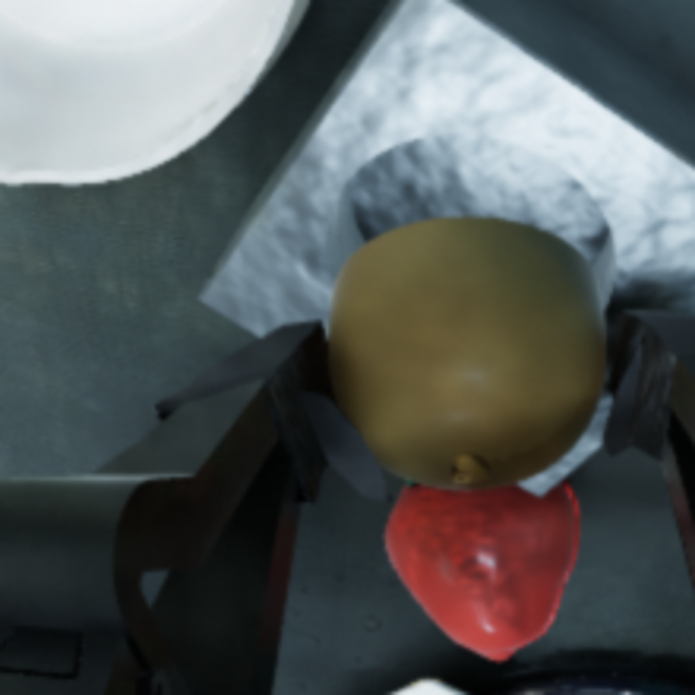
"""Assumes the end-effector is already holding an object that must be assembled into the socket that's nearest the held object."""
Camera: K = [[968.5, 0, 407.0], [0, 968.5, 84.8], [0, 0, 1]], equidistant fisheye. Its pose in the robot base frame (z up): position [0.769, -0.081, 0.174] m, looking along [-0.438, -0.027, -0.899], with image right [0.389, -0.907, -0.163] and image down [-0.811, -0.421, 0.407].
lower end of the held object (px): (464, 302)
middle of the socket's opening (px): (467, 265)
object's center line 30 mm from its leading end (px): (470, 456)
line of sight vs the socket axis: 35 deg
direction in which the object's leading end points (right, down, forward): [0.00, -0.64, 0.77]
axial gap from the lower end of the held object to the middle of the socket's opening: 7 mm
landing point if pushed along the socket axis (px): (468, 278)

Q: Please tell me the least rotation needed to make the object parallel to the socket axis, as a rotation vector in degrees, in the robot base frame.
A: [-14, 11, 0]

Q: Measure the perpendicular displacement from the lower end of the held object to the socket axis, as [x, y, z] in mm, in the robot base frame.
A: [2.5, 1.4, 0.0]

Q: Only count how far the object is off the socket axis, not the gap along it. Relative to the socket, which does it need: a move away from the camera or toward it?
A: toward

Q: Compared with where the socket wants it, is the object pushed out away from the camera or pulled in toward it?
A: Pushed out

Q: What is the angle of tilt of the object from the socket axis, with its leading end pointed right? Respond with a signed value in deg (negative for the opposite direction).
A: -11

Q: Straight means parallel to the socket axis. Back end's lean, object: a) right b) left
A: a

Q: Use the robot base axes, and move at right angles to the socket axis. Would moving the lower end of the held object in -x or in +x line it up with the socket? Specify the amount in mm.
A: +x, 2 mm

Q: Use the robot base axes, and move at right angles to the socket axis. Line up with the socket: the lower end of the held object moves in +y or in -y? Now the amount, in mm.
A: +y, 1 mm

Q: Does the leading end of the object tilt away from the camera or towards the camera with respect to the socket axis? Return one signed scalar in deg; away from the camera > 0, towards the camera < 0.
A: -15

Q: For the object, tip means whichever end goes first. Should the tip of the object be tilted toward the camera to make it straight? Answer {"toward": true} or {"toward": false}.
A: {"toward": false}
